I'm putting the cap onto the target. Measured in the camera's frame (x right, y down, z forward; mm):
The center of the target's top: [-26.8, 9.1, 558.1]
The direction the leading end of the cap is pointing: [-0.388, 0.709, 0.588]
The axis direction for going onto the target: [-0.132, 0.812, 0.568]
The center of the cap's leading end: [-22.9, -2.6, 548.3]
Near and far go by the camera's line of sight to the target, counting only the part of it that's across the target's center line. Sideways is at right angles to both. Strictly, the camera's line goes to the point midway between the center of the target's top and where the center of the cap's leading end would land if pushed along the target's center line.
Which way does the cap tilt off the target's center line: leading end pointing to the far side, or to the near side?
Far side

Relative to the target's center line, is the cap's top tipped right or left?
Right

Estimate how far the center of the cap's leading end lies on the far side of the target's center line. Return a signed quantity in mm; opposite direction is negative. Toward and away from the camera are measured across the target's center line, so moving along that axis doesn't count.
-1.3

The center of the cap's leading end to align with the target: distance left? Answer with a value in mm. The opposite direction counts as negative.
+1.9
